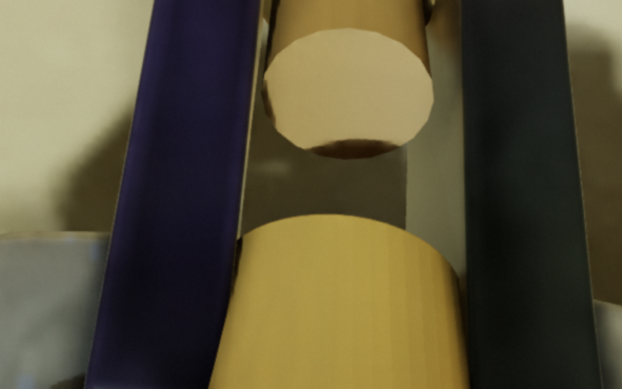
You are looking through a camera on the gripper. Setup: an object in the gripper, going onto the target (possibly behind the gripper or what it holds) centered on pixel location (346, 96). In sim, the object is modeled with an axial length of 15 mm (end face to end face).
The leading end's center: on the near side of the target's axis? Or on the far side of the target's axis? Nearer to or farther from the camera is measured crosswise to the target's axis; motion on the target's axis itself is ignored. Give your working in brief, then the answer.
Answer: Leading end at (335,291), target at (346,96)
Gap along the axis ≈ 11.0 mm
Pushed straight on, it lands at (337,165)
Its miss has a component of 69.1 px to the far side
Scale that way ≈ 10.71 px/mm
Offset = 69.1 / 10.71 = 6.5 mm
Final answer: far side

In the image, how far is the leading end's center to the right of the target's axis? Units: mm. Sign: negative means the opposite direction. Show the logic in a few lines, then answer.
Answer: Leading end at (335,291), target at (346,96)
Gap along the axis ≈ 11.0 mm
Pushed straight on, it lands at (337,165)
Its miss has a component of 8.7 px left
Scale that way ≈ 14.43 px/mm
Offset = 8.7 / 14.43 = 0.6 mm
Final answer: -0.6

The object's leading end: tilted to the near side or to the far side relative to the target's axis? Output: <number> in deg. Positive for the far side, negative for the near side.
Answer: -3
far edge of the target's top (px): (345,159)
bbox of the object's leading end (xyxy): [213, 209, 462, 362]
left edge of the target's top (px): (261,94)
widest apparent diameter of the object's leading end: 249 px
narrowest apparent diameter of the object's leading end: 151 px
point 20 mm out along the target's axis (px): (346,354)
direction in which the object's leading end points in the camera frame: [0.13, -0.58, 0.80]
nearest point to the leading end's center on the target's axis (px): (346,218)
